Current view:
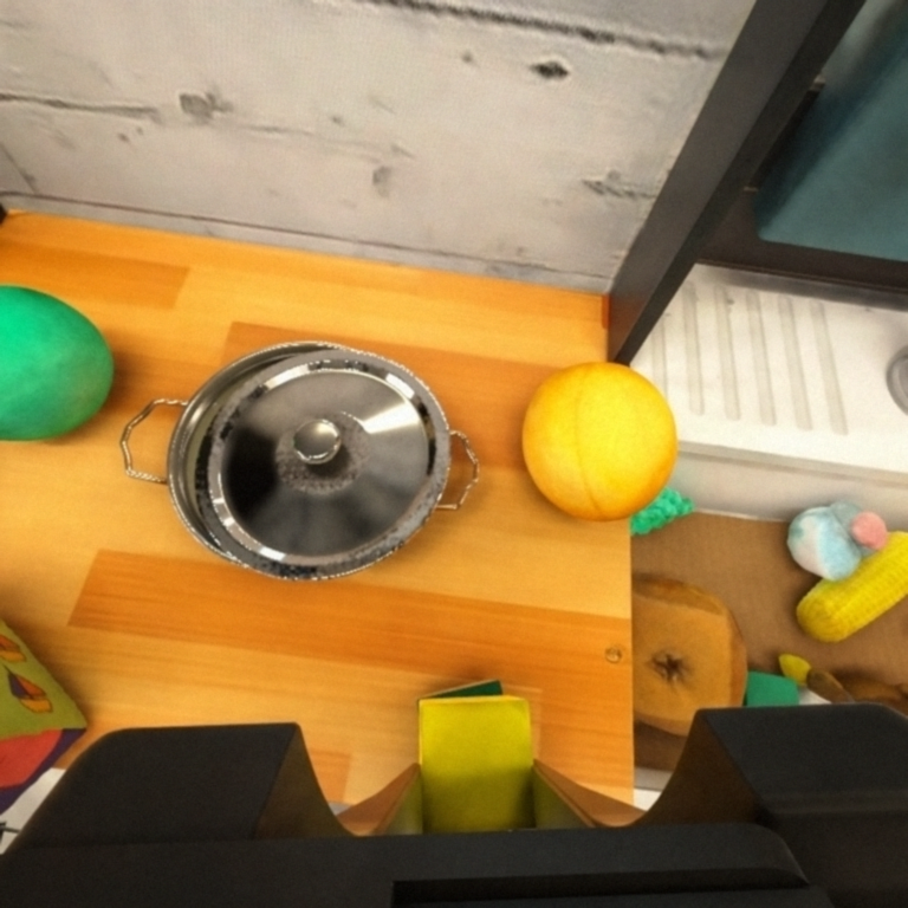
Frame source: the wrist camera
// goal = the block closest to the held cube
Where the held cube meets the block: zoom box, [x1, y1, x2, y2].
[300, 668, 540, 908]
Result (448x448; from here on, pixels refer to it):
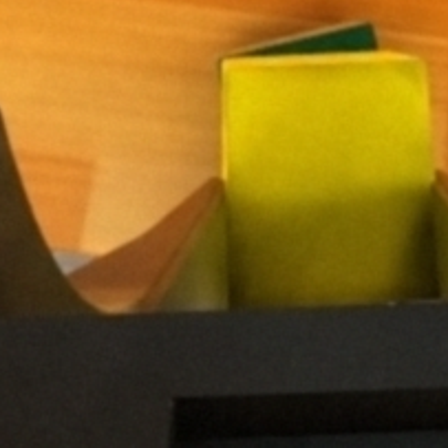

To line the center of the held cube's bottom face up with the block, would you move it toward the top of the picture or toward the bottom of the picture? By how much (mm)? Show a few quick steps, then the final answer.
Leading end at (311, 152), block at (313, 129)
Gap along the axis ≈ 5.8 mm
Pushed straight on, it lands at (308, 147)
Its miss has a component of 18.8 px toward the bottom of the picture
Scale that way ≈ 6.57 px/mm
Offset = 18.8 / 6.57 = 2.9 mm
Answer: up, 2.9 mm

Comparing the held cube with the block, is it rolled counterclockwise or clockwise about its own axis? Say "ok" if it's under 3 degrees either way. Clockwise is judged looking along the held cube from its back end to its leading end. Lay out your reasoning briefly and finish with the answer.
Across its leading end, its midline runs from (223, 157) to (398, 147)
Matched to the block, that would run from (224, 173) to (396, 131)
So it's rolled about 9° clockwise
Answer: clockwise

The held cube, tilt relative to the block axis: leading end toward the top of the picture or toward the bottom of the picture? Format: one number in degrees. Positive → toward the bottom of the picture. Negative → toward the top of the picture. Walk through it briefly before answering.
Leading end at (311, 152)
20 mm back along its center line: (325, 171)
If it were straight, that would be at (323, 170)
The difference has a component of 1.3 px toward the bottom of the picture
At about 7.79 px/mm, that's 1.3 / 7.79 = 0.2 mm
Its back end leans asin(0.2 / 20) = 1° that way, so its leading end points toward the top of the picture
Answer: -1

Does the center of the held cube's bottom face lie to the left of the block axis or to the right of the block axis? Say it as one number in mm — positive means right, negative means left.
-0.9

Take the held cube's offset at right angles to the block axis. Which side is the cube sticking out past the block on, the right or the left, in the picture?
left

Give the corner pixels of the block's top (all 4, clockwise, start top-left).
(216, 56), (374, 20), (414, 204), (245, 247)

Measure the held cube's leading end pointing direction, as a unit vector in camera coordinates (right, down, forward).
[-0.08, 0.39, 0.92]
